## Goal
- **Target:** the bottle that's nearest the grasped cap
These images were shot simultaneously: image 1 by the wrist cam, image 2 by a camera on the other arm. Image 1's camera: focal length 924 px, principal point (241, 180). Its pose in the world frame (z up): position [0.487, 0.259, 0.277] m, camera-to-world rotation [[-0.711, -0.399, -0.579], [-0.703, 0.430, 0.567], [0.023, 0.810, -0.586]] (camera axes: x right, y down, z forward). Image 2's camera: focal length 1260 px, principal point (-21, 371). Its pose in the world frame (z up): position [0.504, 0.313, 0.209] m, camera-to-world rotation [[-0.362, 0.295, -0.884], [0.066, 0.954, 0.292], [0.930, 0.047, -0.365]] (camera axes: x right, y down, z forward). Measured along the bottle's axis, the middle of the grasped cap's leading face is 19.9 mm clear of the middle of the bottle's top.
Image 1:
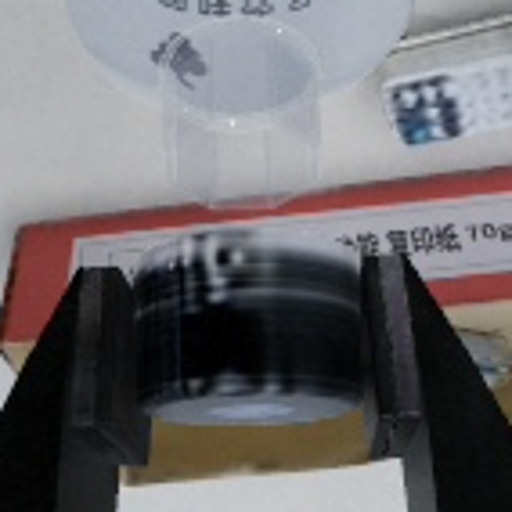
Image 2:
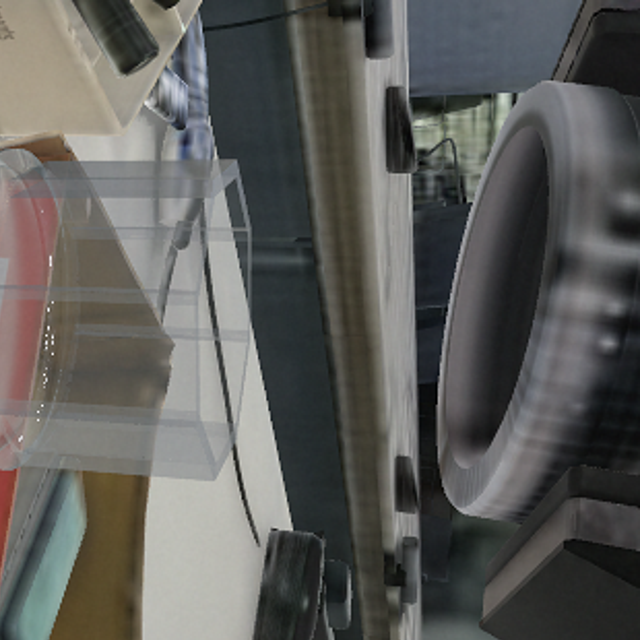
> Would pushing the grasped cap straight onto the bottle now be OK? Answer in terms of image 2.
Not yet. Swing the grasped cap's rear end 7° up in the image and 12° closer to the camera, pivoting on its leading end. Move the grasped cap 2 mm down in the image and 3 mm farther from the camera. Then push it straight on.
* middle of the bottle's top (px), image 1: (242, 167)
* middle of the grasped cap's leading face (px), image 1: (246, 264)
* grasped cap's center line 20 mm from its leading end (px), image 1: (249, 409)
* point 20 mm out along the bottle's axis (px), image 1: (245, 279)
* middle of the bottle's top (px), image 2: (227, 320)
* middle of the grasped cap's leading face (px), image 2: (491, 300)
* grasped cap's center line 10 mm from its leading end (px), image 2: (635, 321)
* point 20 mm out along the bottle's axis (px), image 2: (490, 328)
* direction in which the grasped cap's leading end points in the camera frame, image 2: [-0.97, -0.16, 0.16]
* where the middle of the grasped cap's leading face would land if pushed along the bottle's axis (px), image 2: (220, 293)
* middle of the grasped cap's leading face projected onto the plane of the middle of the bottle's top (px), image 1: (242, 152)
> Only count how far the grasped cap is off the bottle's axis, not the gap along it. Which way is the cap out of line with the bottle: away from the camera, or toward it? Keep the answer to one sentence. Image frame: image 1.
It is out of line toward the camera.
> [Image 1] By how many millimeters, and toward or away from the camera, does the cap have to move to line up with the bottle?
4 mm away from the camera.
